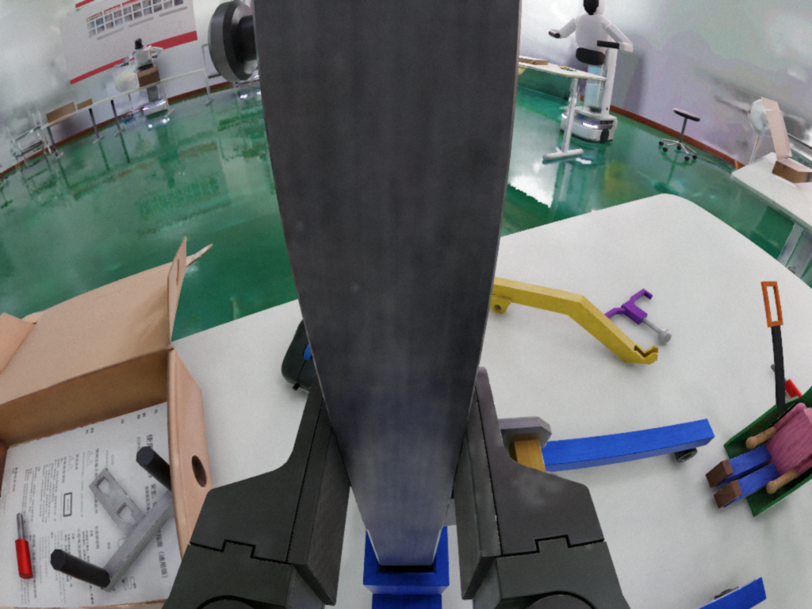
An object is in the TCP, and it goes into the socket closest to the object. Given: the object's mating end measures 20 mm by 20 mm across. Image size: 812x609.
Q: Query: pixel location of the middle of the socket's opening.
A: [406, 547]
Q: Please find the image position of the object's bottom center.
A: [405, 541]
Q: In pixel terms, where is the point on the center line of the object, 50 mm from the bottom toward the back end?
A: [403, 496]
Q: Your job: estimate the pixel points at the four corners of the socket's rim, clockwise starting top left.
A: [379, 521], [433, 522], [434, 573], [377, 572]
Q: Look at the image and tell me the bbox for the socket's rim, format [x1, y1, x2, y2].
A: [377, 521, 434, 573]
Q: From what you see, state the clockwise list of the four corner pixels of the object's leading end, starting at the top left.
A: [380, 518], [431, 518], [432, 565], [378, 565]
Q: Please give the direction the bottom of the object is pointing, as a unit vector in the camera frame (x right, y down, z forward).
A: [0.01, 0.77, 0.64]
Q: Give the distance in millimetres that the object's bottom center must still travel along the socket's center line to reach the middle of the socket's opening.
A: Hard to tell when looking along the axis: probably 0 to 7 mm. A look from the side would settle it.
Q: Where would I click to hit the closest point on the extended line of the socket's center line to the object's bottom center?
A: [406, 546]
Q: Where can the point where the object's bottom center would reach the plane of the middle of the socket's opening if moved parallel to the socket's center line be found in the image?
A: [405, 542]
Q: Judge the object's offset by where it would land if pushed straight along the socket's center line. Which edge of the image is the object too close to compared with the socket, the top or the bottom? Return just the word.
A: top
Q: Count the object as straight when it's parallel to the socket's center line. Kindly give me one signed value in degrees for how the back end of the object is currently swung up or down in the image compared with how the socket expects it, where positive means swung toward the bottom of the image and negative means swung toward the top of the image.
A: -2.3°
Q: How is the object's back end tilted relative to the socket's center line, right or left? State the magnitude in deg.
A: Right, 0.1 degrees
